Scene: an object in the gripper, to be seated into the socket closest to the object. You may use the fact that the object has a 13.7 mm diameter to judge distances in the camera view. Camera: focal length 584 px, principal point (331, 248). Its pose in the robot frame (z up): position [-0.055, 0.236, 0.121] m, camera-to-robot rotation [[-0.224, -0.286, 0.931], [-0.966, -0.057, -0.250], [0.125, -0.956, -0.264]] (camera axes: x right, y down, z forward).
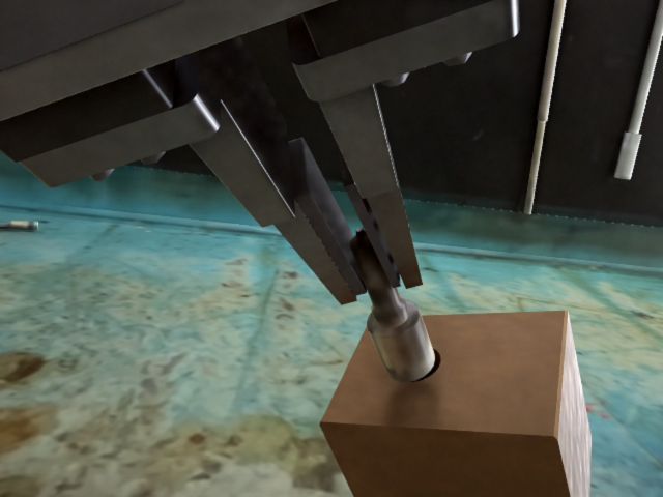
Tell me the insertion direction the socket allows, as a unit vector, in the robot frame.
[0.10, -0.47, -0.87]

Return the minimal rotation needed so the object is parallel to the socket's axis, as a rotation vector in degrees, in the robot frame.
[2, 6, -3]

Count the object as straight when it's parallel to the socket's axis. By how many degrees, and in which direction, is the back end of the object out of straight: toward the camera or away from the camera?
7°, toward the camera

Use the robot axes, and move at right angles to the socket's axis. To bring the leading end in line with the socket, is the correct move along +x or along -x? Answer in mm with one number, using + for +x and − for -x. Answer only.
5.6

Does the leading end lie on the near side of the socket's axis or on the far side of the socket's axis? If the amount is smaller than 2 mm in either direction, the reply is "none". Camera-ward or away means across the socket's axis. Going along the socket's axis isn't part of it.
Near side

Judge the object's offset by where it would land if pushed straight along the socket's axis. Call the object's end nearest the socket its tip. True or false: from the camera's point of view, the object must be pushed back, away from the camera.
True

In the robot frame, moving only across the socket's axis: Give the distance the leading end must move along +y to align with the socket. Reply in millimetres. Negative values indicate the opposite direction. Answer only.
-1.8

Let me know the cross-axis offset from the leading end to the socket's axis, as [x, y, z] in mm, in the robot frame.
[5.6, -1.8, 1.6]
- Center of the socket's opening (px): (415, 363)
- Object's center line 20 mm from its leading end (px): (389, 308)
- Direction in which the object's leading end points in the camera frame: [0.33, 0.77, 0.55]

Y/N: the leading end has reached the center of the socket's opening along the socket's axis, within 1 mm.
No
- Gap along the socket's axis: 5.8 mm
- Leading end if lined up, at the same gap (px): (409, 347)
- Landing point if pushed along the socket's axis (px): (415, 378)
